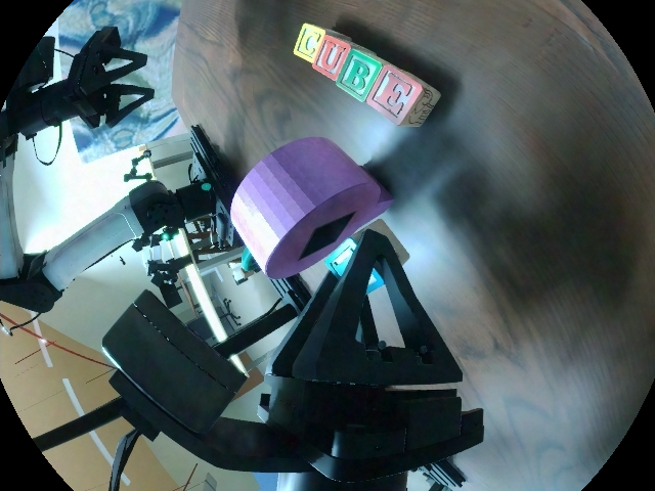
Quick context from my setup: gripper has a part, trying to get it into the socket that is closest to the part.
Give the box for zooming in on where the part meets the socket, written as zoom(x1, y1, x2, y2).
zoom(240, 160, 410, 330)
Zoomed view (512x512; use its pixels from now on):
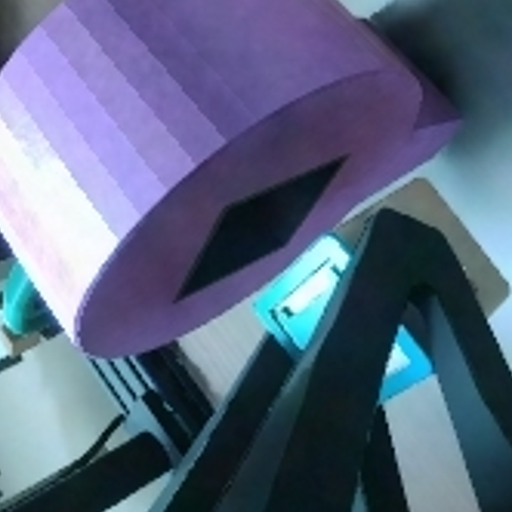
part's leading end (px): [335, 237]
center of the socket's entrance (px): [259, 229]
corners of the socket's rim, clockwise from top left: [228, 209], [342, 160], [283, 245], [180, 297]
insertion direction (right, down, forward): [-0.60, -0.76, 0.26]
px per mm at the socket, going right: 4.9
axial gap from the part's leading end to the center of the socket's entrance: 12.5 mm
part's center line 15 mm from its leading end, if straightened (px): [385, 297]
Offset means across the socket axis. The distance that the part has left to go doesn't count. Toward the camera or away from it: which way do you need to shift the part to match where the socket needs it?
Away
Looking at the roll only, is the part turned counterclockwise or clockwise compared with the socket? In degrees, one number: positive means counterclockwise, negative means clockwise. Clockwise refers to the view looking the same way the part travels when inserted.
-2
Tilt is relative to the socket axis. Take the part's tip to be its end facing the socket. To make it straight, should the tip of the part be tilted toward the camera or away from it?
The tip should be tilted 8° away from the camera.
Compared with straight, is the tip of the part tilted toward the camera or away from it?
The tip is tilted 8° toward the camera.
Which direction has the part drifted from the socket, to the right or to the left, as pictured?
It has drifted to the right.
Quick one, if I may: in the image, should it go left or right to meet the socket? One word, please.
left
